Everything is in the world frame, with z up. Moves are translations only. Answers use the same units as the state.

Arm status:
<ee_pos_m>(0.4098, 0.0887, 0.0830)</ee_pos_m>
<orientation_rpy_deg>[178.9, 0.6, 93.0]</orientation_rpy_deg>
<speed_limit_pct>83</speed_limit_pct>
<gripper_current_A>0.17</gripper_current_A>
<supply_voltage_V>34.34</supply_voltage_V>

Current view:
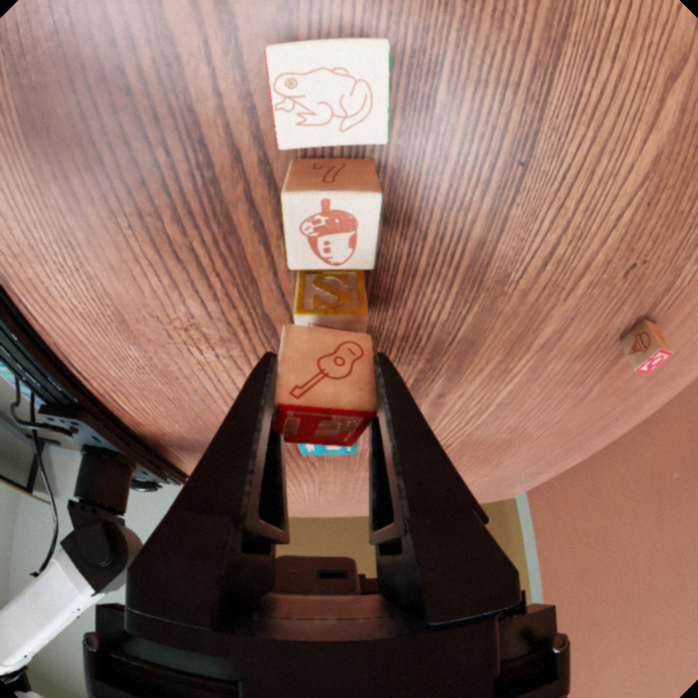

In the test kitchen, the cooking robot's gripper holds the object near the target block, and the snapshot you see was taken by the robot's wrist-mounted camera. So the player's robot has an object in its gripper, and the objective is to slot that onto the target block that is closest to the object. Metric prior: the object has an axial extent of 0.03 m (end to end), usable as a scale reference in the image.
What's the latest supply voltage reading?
34.34 V

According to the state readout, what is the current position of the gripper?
(0.4098, 0.0887, 0.0830)

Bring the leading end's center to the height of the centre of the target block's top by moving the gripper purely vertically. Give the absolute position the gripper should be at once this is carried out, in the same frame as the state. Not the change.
(0.4098, 0.0887, 0.0660)
